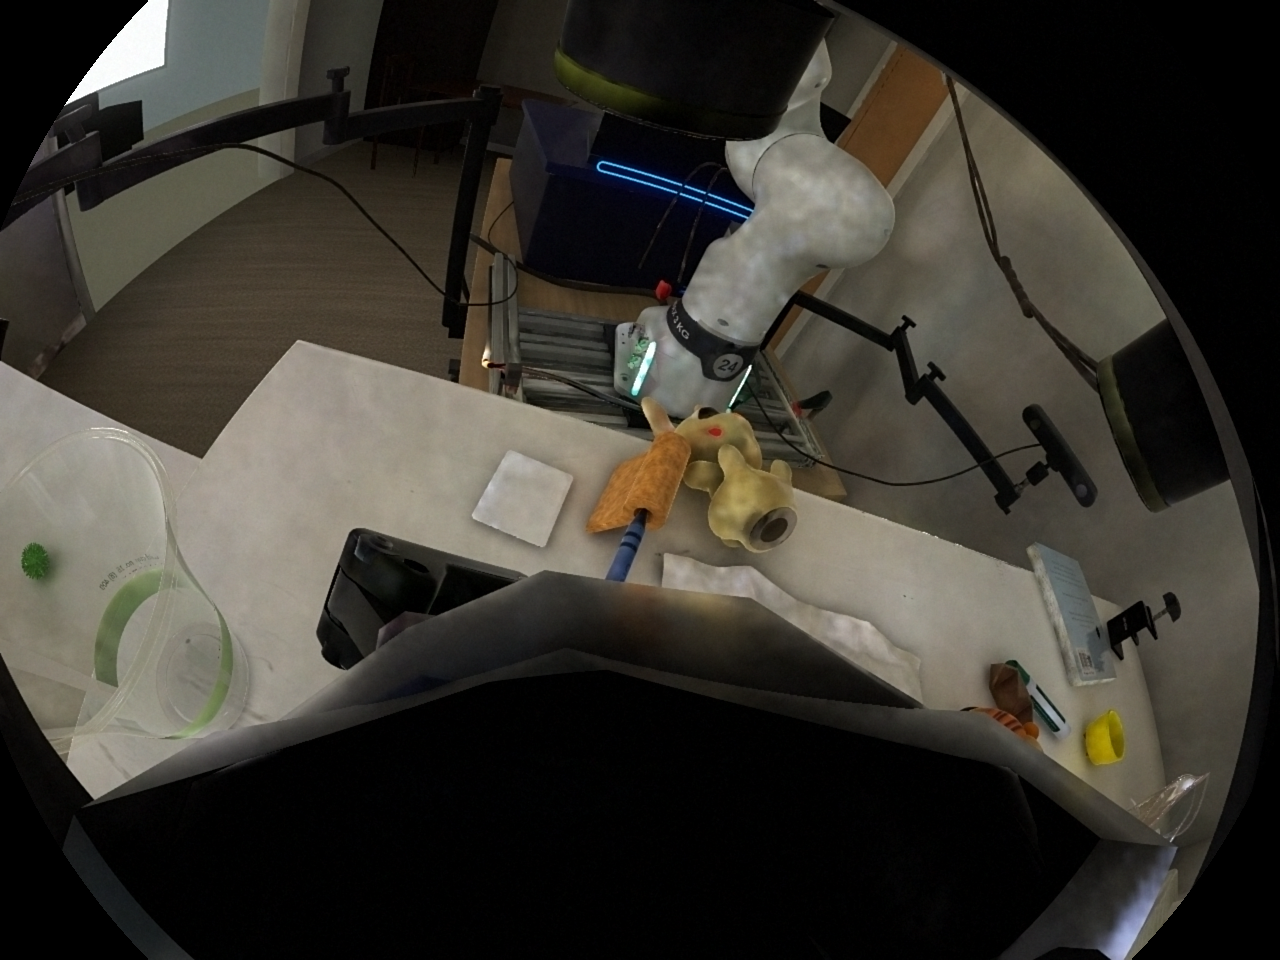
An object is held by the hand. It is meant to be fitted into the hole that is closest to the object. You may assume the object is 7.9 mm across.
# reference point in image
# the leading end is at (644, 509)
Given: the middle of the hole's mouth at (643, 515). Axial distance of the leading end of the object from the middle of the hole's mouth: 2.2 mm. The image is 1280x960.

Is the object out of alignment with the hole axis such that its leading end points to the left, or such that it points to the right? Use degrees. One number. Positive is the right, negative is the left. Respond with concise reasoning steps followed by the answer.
Leading end at (644, 509)
30 mm back along its center line: (623, 560)
If it were straight, that would be at (623, 560)
The difference has a component of 0.2 px to the left
At about 2.37 px/mm, that's 0.2 / 2.37 = 0.1 mm
Its back end leans asin(0.1 / 30) = 0° that way
=> 0
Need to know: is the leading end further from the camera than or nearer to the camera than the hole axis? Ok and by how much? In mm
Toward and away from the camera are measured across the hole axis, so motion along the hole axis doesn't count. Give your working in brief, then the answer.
Leading end at (644, 509), hole at (643, 515)
Gap along the axis ≈ 2.2 mm
Pushed straight in, it lands at (646, 506)
Its miss has a component of 9.1 px nearer to the camera
Scale that way ≈ 1.36 px/mm
Offset = 9.1 / 1.36 = 6.7 mm
=> 6.7 mm nearer
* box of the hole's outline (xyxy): [633, 507, 653, 522]
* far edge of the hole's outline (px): (641, 521)
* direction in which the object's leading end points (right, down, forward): [0.31, -0.66, 0.68]
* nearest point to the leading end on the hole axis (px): (642, 518)
